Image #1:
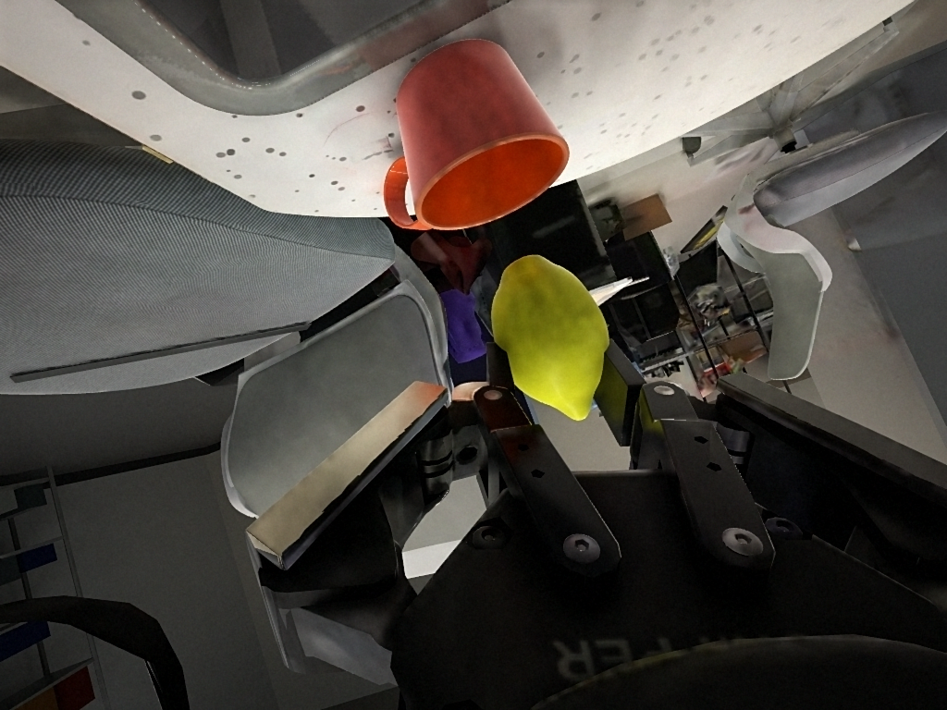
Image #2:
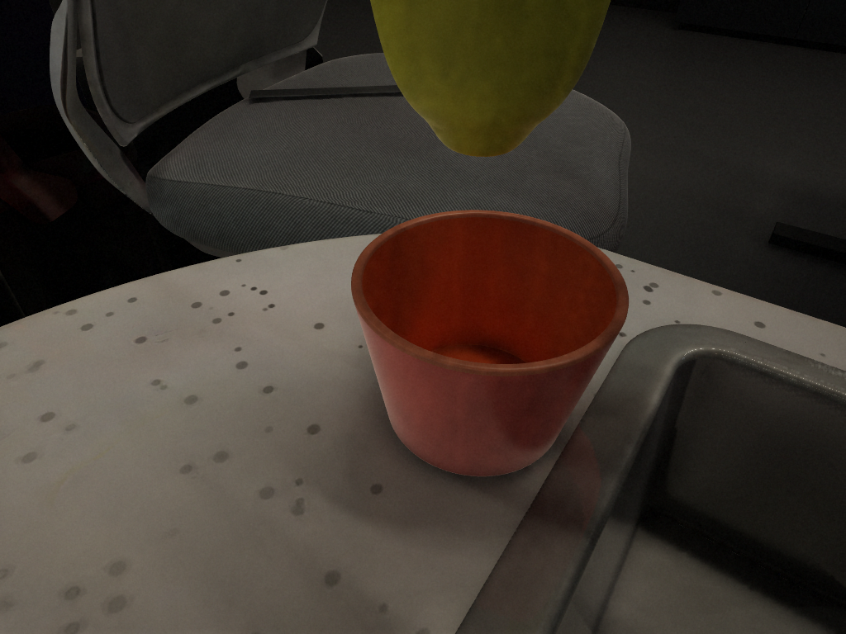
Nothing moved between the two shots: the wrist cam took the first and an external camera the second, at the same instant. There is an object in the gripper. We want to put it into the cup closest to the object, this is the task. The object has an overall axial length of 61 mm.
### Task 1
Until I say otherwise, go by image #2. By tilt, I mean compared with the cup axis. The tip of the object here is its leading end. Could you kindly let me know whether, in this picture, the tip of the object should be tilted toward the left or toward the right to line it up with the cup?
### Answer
The tip should be tilted toward the left.
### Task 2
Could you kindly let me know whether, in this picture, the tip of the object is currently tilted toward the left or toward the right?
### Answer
The tip is tilted toward the right.
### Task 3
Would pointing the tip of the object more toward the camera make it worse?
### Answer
Yes
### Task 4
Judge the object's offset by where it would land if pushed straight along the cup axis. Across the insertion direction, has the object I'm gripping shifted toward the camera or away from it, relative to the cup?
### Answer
It has shifted away from the camera.
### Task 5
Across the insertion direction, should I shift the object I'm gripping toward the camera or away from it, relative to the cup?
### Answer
I should shift it toward the camera.
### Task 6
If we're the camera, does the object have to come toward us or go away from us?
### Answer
toward us
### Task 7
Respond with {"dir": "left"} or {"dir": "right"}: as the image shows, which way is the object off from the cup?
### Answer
{"dir": "left"}
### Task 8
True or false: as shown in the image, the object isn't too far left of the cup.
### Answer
False
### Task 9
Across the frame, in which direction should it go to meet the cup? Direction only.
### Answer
right
